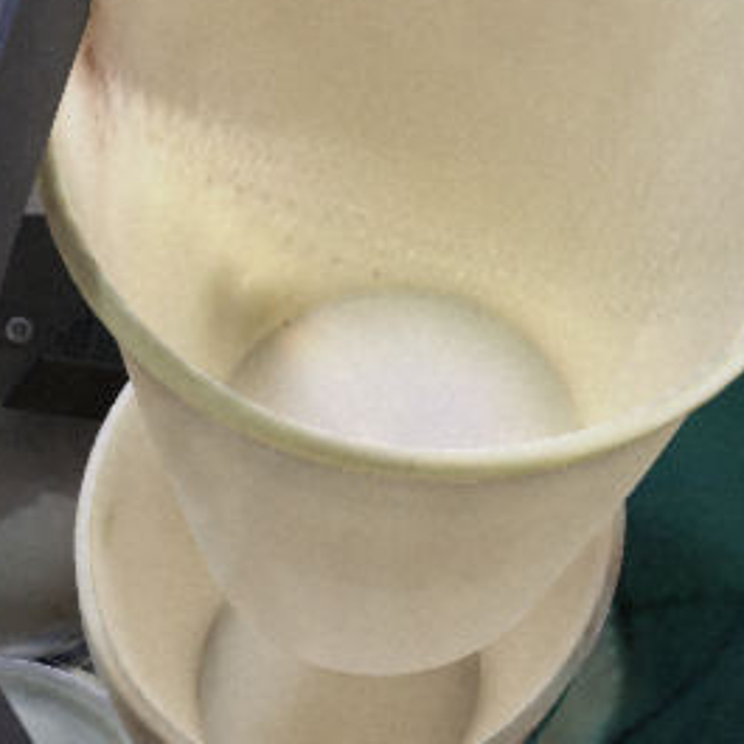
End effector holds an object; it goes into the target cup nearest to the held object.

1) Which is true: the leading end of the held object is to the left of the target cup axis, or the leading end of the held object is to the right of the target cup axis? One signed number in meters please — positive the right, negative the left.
0.0039

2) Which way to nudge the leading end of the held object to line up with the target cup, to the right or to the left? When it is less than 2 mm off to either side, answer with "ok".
Left

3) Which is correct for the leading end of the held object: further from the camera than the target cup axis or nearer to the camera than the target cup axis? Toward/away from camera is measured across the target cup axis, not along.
Nearer

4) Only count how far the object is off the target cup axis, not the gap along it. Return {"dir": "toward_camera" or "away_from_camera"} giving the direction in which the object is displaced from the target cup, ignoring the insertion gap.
{"dir": "toward_camera"}

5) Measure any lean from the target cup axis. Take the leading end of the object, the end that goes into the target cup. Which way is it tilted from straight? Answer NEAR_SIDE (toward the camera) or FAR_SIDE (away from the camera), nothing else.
NEAR_SIDE

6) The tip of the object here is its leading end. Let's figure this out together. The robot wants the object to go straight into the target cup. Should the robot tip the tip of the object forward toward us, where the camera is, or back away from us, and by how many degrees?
Back away from us, 3 degrees.
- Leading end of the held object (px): (390, 479)
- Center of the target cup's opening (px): (358, 507)
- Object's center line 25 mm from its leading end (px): (403, 402)
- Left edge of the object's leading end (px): (195, 459)
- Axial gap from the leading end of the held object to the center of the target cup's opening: 0.0261 m
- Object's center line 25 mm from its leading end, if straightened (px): (401, 412)
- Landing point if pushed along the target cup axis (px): (380, 540)
